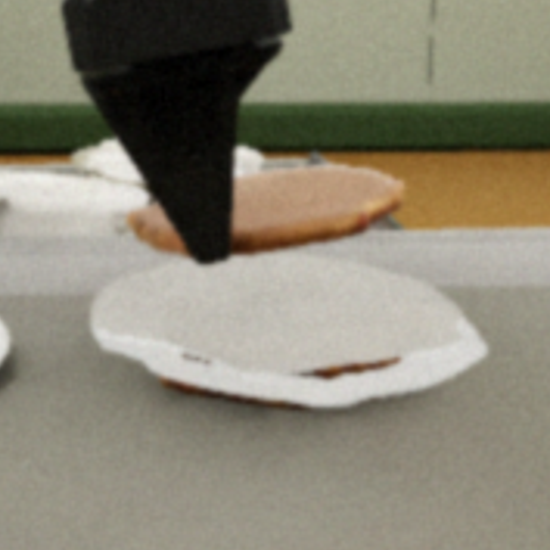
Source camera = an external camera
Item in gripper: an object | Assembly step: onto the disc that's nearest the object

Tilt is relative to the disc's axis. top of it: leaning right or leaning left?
left

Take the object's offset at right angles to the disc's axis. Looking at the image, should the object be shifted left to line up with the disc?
No

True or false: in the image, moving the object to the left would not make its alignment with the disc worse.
False
